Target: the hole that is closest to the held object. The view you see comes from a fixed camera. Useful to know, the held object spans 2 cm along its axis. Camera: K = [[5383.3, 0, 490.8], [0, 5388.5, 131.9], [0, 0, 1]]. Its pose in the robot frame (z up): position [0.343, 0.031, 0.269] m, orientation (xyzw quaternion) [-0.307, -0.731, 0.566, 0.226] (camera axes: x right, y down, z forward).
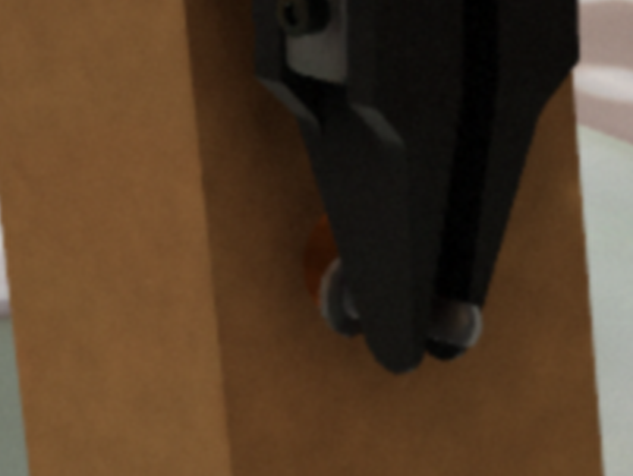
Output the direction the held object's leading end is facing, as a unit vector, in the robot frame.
[0.00, -1.00, 0.00]
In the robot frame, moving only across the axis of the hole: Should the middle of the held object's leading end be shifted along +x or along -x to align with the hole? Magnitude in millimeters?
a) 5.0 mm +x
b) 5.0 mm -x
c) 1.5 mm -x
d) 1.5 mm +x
b
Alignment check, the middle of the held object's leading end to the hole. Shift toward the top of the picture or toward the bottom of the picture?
Up
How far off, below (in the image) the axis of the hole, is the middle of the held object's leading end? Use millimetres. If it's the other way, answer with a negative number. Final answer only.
3.4
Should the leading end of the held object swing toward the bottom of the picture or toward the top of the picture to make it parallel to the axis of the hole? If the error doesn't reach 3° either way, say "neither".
neither
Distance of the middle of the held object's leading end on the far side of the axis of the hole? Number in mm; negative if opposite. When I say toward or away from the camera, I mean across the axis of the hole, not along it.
-3.9
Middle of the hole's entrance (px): (339, 259)
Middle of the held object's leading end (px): (338, 291)
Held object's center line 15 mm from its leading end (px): (431, 316)
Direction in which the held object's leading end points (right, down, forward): [-0.70, -0.17, 0.69]
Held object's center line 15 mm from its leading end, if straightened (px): (431, 317)
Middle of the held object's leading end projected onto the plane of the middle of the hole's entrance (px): (308, 282)
